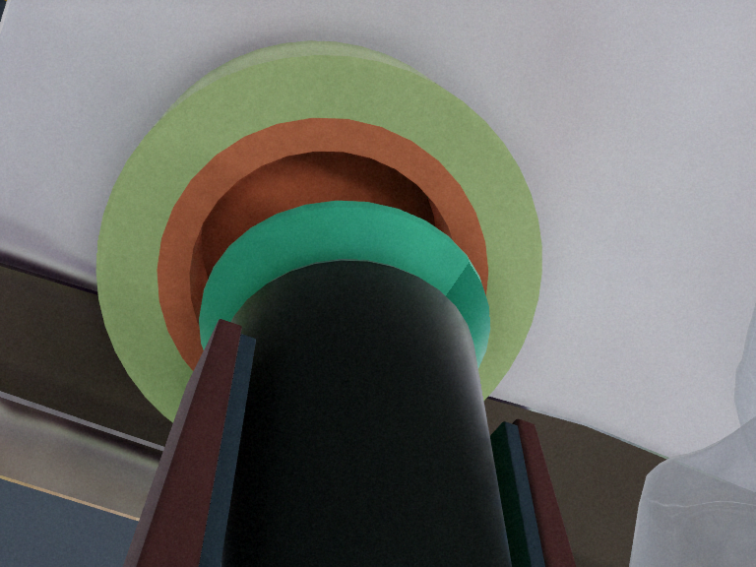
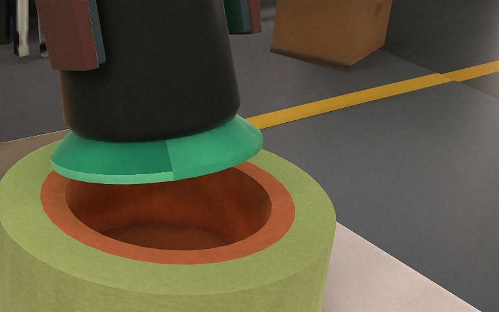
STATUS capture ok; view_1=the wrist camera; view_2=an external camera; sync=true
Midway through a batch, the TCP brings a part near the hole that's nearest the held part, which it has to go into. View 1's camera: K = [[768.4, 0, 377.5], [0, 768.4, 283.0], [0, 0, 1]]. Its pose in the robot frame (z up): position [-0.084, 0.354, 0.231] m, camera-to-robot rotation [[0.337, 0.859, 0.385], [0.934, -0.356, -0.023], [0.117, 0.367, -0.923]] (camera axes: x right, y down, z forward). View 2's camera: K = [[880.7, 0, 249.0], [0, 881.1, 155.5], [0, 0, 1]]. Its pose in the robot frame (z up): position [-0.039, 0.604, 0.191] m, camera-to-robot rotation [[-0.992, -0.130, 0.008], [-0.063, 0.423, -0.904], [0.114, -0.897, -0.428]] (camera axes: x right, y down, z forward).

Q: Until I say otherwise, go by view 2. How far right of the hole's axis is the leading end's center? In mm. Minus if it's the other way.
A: -5.2
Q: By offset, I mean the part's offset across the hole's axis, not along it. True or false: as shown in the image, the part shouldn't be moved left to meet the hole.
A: True
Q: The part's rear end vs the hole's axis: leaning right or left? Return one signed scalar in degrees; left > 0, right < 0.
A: 10
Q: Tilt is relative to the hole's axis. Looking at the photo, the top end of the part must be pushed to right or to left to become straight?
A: right
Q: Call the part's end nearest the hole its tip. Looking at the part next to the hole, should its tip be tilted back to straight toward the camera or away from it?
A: Its tip should be tilted back away from the camera.
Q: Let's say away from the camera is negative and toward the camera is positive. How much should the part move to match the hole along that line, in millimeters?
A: -1.2 mm
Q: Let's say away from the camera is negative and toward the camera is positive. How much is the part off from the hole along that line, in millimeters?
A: +1.2 mm
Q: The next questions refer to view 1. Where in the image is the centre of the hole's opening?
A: (327, 286)
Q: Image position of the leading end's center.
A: (345, 328)
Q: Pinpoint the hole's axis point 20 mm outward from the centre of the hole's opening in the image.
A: (331, 317)
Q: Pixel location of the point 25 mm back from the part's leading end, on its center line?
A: (347, 400)
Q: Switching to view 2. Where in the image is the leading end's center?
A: (158, 150)
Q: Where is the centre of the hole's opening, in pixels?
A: (169, 196)
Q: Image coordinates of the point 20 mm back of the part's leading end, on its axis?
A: (151, 92)
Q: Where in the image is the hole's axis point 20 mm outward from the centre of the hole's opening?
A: (174, 143)
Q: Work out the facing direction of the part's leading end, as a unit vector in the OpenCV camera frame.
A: [0.07, 0.96, 0.28]
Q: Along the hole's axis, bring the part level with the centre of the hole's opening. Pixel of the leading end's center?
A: (154, 196)
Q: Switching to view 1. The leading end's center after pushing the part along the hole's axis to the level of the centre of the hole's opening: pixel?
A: (340, 300)
